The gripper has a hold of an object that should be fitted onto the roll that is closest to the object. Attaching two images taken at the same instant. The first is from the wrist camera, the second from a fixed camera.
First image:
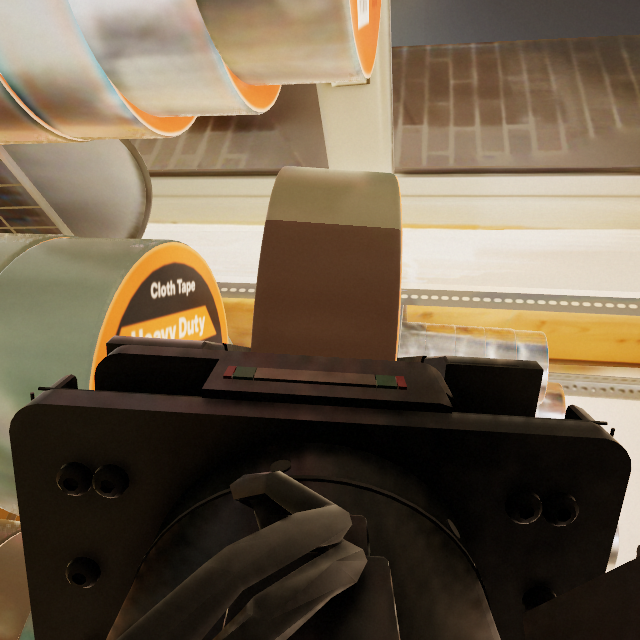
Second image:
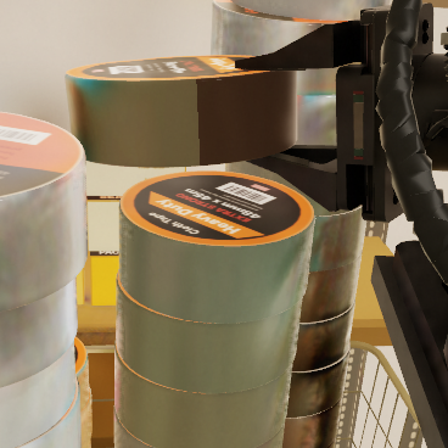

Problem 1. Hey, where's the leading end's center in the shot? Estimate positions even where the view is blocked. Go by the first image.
[275, 326]

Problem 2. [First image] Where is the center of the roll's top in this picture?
[177, 382]

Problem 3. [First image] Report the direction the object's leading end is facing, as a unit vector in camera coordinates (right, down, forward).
[-1.00, -0.07, 0.03]

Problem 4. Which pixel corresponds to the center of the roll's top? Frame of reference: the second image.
[217, 204]

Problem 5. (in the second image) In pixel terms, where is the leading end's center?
[185, 145]

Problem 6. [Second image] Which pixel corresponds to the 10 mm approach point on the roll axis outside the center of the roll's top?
[218, 189]

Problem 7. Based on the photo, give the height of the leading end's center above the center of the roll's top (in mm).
43.5 mm

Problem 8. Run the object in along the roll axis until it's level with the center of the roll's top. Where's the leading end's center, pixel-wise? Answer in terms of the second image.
[183, 213]

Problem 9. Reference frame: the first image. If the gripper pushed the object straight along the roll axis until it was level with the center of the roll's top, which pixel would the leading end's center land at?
[181, 321]

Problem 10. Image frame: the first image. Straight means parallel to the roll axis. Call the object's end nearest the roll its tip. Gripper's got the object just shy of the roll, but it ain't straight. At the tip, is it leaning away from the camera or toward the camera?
Toward

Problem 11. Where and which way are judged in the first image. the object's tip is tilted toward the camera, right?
yes

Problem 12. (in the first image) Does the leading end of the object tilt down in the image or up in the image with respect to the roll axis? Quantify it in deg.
0°
